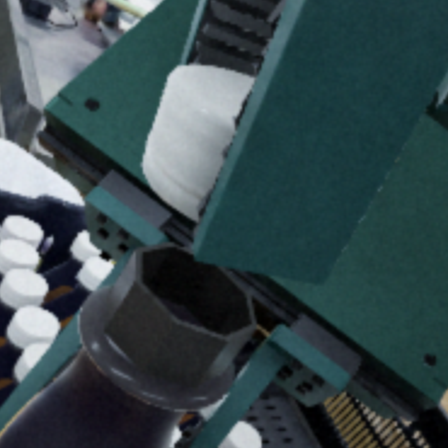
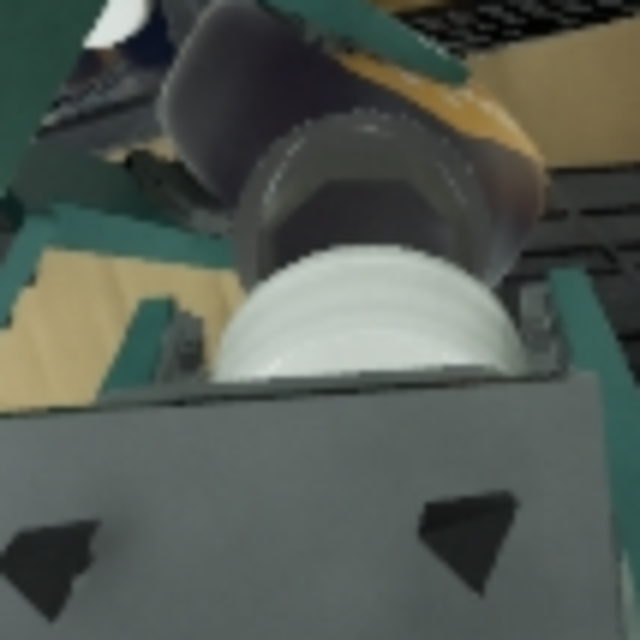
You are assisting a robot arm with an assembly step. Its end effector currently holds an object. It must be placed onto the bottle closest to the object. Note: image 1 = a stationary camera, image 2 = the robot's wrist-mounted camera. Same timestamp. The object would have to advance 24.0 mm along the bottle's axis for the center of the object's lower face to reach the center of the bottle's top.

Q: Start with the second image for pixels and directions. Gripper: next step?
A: Tilt the object's back end 11.7° toward the camera, pivoting on its leading end. Shift the object 5.4 mm toward the camera. Then push it straight on.
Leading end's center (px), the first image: (233, 193)
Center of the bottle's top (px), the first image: (198, 288)
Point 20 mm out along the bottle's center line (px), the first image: (245, 218)
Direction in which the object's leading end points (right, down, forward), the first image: [-0.38, 0.78, 0.49]
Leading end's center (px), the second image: (370, 382)
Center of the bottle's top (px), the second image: (366, 276)
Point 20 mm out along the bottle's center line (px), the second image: (368, 326)
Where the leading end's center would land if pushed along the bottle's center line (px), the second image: (367, 314)
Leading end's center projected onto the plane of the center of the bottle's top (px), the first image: (176, 280)
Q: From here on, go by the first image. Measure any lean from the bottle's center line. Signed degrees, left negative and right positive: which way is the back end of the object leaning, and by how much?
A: -10.9°
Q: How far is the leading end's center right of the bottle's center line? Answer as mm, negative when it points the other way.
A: -5.0
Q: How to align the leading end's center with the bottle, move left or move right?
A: Right
